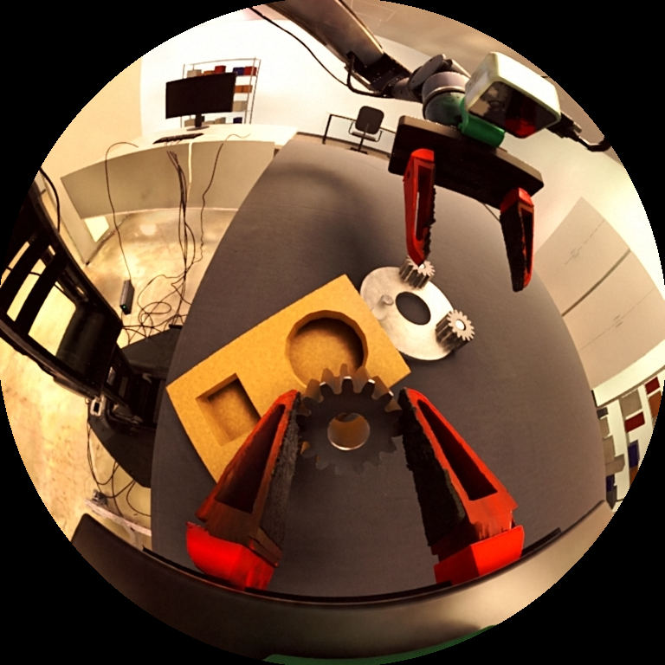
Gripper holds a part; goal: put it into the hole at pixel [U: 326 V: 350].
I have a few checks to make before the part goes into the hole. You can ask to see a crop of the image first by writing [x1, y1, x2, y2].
[150, 220, 460, 530]
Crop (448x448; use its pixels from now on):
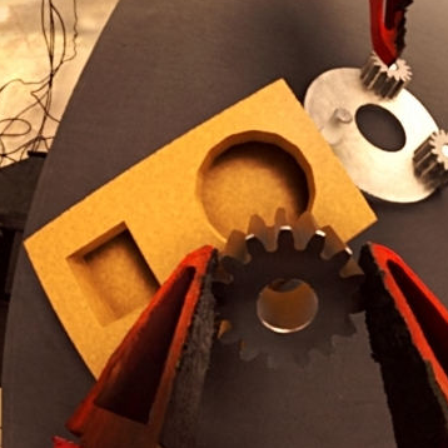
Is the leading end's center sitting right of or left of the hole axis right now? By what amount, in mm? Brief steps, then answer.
Leading end at (283, 271), hole at (255, 188)
Gap along the axis ≈ 8.5 mm
Pushed straight in, it lands at (281, 268)
Its miss has a component of 25.9 px right
Scale that way ≈ 2.86 px/mm
Offset = 25.9 / 2.86 = 9.1 mm
Final answer: Right, 9.1 mm
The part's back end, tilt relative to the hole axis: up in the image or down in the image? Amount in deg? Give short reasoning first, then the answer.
Leading end at (283, 271)
20 mm back along its center line: (286, 298)
If it were straight, that would be at (289, 279)
The difference has a component of 18.9 px down in the image
At about 3.62 px/mm, that's 18.9 / 3.62 = 5.2 mm
Its back end leans asin(5.2 / 20) = 15° that way, so its leading end points up in the image
Final answer: Down, 15 deg
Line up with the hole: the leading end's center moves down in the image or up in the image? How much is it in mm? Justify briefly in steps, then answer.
Leading end at (283, 271), hole at (255, 188)
Gap along the axis ≈ 8.5 mm
Pushed straight in, it lands at (281, 268)
Its miss has a component of 80.2 px down in the image
Scale that way ≈ 2.84 px/mm
Offset = 80.2 / 2.84 = 28.2 mm
Final answer: Up, 28.2 mm
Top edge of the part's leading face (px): (283, 207)
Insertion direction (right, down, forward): [-0.02, 0.21, 0.98]
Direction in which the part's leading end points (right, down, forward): [0.01, -0.06, 1.00]
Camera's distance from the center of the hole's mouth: 11.9 cm
